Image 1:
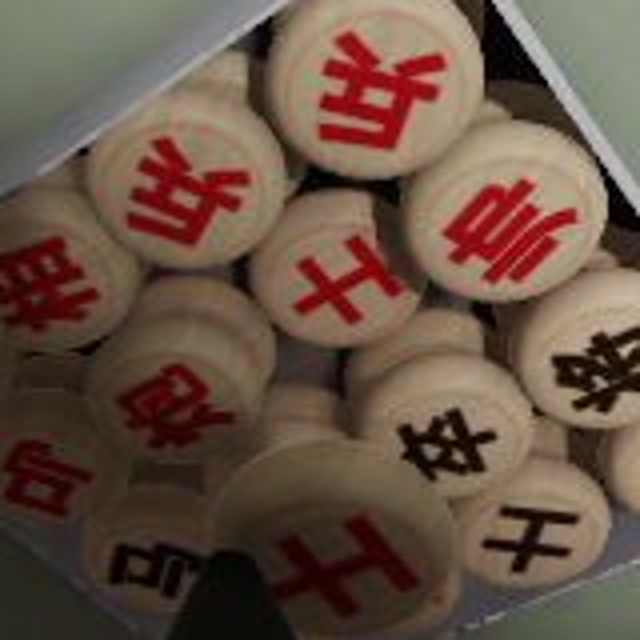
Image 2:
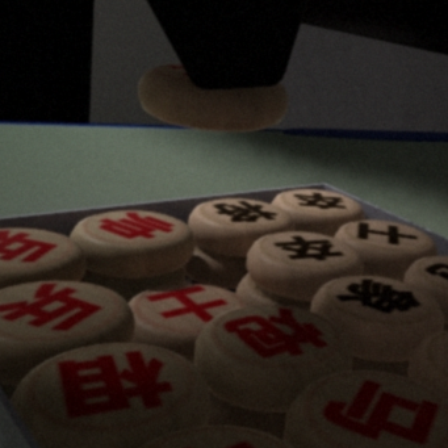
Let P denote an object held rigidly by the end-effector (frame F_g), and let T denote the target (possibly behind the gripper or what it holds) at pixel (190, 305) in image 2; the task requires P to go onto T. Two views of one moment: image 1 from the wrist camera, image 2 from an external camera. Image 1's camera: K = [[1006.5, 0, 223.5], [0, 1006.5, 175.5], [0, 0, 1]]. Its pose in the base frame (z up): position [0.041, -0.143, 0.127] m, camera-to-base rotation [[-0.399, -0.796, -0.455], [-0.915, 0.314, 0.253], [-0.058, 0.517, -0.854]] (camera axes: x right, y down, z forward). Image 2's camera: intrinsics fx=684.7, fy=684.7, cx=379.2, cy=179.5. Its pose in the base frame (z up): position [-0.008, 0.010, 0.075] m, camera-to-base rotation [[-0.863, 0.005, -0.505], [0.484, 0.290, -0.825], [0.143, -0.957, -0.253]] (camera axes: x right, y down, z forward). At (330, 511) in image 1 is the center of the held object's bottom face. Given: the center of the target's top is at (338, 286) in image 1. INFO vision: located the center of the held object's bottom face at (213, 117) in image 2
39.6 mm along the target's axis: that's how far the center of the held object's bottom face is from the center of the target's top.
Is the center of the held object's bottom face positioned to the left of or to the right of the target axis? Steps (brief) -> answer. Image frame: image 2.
Leading end at (213, 117), target at (190, 305)
Gap along the axis ≈ 39.6 mm
Pushed straight on, it lands at (197, 311)
Its miss has a component of 7.1 px to the right
Scale that way ≈ 5.12 px/mm
Offset = 7.1 / 5.12 = 1.4 mm
So: right

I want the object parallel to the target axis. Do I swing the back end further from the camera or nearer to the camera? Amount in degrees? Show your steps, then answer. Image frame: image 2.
If it were straight, the object would be seen about 79° from end-on
It's seen about 78° from end-on
Its back end leans 79 - 78 = 1° nearer to the camera, so its leading end points further from the camera
So: 1 degree further

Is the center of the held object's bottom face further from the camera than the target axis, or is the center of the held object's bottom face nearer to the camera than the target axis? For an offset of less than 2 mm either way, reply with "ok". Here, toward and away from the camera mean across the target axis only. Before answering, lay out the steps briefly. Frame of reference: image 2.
Image 2: leading end at (213, 117), target at (190, 305)
Image 1: leading end at (330, 511), target at (338, 286)
Let g be the gap along the axis, d the offset away from image 2's camera, and s the offset to the right in image 2
s ≈ 1.4 mm
In image 2 it looks 34.3 mm out along the axis: 0.9 g + 0.44 d = 34.3
In image 1 it looks -2.5 mm across the axis (right is positive): 1.0 d + 0.01 s = -2.5
Solving: g = 39.3 mm, d = -2.5 mm
So: nearer

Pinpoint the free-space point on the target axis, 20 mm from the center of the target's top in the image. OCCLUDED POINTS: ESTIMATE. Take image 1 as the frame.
(344, 381)

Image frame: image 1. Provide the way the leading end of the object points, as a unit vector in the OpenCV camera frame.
[0.08, -0.51, 0.86]

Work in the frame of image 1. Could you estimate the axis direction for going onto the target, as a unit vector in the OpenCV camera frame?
[0.06, -0.52, 0.85]

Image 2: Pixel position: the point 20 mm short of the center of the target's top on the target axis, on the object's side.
(198, 212)

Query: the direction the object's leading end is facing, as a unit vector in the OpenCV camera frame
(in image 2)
[-0.14, 0.95, 0.27]

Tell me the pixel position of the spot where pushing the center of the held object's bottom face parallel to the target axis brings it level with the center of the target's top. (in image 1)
(321, 295)

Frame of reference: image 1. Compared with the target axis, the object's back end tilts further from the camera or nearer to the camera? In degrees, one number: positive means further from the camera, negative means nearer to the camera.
-1
